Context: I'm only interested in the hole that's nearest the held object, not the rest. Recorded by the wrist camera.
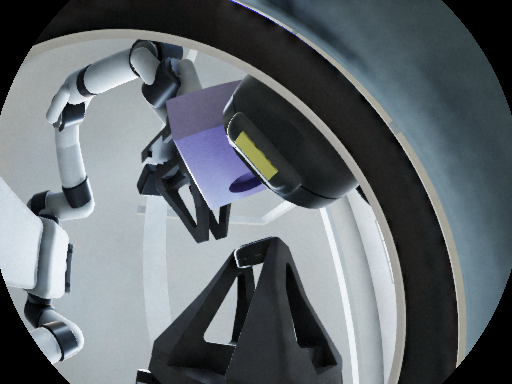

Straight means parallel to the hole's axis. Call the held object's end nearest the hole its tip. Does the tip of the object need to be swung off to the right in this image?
No.
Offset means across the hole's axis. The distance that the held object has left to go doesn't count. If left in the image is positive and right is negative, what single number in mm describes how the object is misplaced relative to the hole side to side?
+12.7 mm
